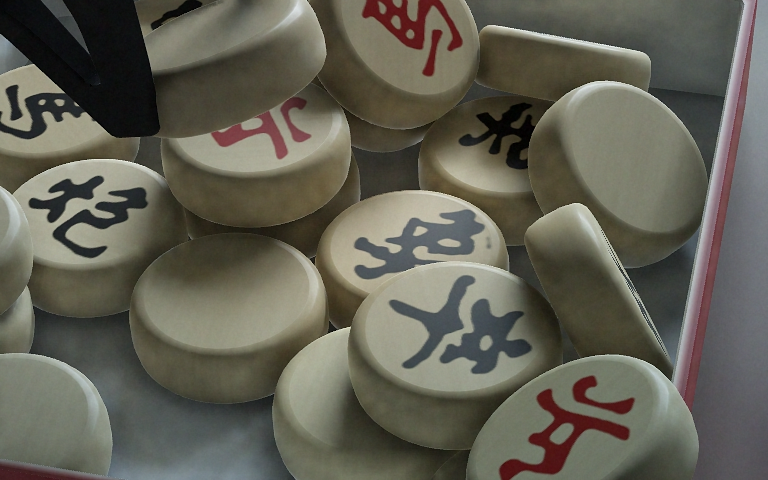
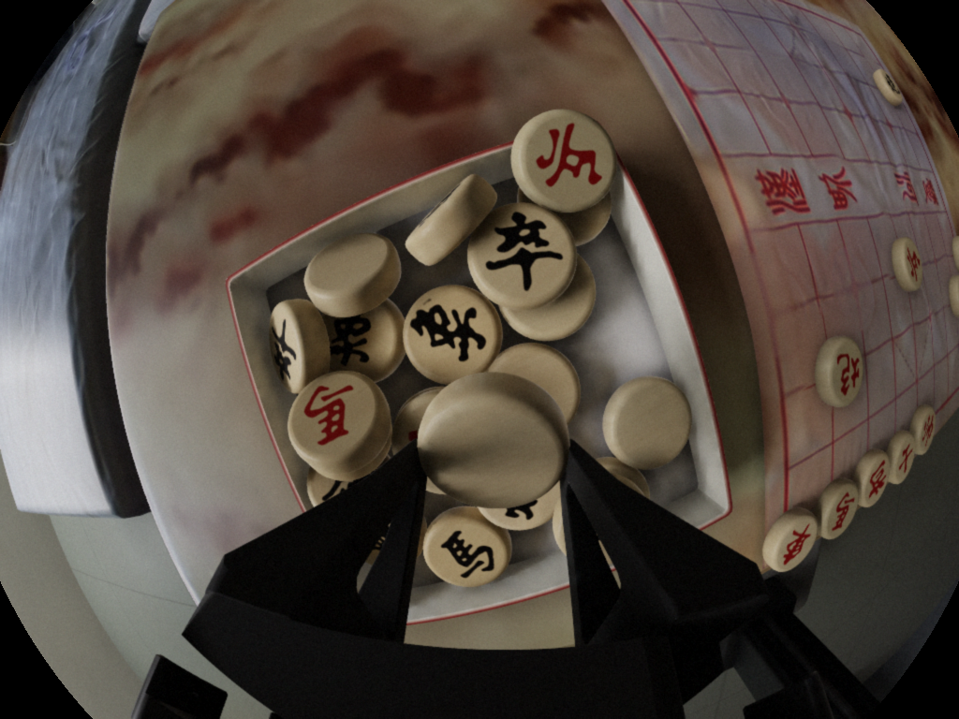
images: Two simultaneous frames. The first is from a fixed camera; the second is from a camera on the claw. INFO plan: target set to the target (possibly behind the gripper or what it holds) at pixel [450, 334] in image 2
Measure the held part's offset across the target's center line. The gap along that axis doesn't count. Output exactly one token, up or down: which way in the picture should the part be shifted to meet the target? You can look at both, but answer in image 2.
up
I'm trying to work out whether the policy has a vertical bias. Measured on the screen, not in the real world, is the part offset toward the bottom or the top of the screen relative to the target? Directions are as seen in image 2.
Bottom
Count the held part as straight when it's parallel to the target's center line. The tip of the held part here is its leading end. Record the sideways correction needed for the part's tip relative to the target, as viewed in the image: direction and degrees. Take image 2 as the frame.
Left, 2°
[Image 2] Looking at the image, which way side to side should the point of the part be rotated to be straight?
Left
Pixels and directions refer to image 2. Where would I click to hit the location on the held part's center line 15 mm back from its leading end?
(492, 460)
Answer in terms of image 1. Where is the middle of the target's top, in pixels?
(411, 245)
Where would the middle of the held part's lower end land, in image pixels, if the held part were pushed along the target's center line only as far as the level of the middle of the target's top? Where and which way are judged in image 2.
(497, 406)
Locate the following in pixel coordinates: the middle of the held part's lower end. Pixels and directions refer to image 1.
(234, 94)
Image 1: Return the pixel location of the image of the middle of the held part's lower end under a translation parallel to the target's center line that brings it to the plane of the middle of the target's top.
(249, 245)
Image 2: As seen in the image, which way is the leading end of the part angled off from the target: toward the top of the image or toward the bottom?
top
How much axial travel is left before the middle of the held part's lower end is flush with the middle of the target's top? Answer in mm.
44.6 mm
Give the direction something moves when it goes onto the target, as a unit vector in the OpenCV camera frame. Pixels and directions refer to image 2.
[0.06, -0.04, 1.00]
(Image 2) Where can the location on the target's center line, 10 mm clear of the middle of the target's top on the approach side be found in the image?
(446, 333)
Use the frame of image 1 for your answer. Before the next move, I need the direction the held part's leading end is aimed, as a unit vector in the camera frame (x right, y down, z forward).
[0.33, 0.85, 0.40]
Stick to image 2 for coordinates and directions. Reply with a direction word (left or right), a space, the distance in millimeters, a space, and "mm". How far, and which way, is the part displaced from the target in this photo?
right 20.9 mm
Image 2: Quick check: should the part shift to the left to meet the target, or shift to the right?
It should shift to the left.
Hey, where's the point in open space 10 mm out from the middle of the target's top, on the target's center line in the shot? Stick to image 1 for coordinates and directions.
(410, 213)
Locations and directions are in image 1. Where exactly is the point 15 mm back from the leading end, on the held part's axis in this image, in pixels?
(209, 33)
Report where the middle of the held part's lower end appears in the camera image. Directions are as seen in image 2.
(495, 430)
